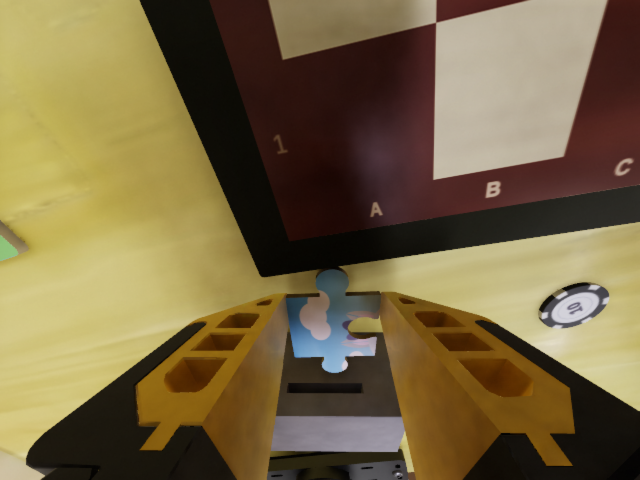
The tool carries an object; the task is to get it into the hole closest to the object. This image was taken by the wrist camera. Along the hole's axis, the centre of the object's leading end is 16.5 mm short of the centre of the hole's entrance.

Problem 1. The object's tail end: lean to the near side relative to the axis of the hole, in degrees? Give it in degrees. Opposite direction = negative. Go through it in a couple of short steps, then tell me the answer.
If it were straight, the object would be seen about 31° from end-on
It's seen about 31° from end-on
Its tail end leans 31 - 31 = 0°
=> 0
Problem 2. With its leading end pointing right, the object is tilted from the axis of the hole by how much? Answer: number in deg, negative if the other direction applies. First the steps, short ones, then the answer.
Leading end at [334, 370]
50 mm back along its center line: [332, 304]
If it were straight, that would be at [336, 303]
The difference has a component of 4.1 px left
At about 2.22 px/mm, that's 4.1 / 2.22 = 1.8 mm
Its tail end leans asin(1.8 / 50) = 2° that way, so its leading end points right
=> 2
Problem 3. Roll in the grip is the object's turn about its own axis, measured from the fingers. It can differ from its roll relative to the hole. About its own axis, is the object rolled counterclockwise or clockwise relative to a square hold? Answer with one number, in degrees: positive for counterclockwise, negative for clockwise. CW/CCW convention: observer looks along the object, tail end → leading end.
1
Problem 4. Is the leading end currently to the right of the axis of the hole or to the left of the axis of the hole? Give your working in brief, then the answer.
Leading end at [334, 370], hole at [325, 388]
Gap along the axis ≈ 16.5 mm
Pushed straight in, it lands at [334, 387]
Its miss has a component of 9.4 px right
Scale that way ≈ 1.68 px/mm
Offset = 9.4 / 1.68 = 5.6 mm
=> right
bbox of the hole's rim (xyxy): [286, 382, 363, 393]
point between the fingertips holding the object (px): [332, 301]
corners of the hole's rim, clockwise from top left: [287, 382], [362, 383], [363, 393], [286, 393]
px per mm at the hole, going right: 1.7
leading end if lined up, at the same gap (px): [324, 371]
